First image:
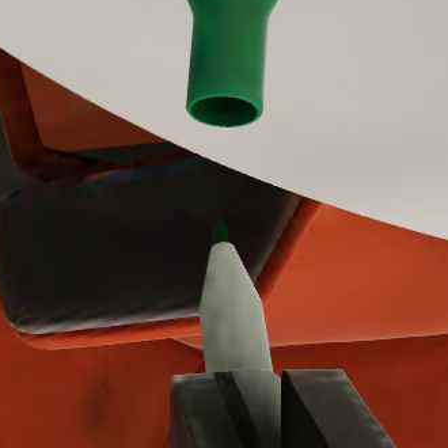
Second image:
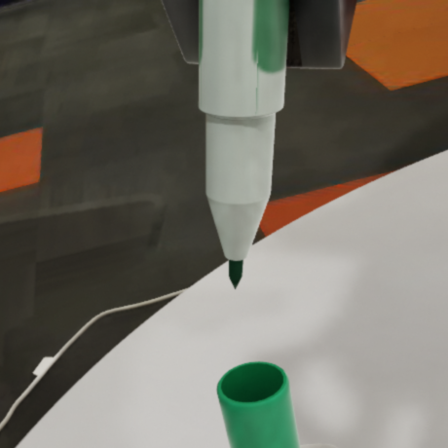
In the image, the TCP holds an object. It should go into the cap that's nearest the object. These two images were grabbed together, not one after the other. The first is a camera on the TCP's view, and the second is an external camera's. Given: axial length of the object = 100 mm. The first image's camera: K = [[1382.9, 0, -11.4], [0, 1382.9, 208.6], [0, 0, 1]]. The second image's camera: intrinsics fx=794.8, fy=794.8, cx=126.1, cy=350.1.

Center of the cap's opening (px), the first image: (224, 111)
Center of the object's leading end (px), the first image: (217, 214)
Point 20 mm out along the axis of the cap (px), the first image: (214, 242)
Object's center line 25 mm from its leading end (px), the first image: (240, 384)
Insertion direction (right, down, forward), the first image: [0.13, -0.92, 0.37]
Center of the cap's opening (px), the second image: (252, 382)
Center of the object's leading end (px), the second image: (235, 289)
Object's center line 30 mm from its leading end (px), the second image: (242, 63)
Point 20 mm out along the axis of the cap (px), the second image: (228, 266)
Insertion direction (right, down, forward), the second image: [0.24, 0.80, 0.54]
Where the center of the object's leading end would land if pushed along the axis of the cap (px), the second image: (253, 380)
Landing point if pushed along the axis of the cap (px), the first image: (225, 110)
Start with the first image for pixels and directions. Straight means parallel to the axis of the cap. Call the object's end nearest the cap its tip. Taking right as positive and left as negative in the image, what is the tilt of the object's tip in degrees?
-10.3°
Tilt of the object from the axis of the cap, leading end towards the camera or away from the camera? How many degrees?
Away, 6.3 degrees
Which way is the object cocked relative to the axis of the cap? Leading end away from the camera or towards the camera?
Away
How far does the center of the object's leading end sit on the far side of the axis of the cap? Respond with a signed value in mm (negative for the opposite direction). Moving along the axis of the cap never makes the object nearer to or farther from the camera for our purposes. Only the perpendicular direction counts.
-0.5
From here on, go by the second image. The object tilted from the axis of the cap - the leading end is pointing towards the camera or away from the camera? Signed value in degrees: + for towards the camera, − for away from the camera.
3.3
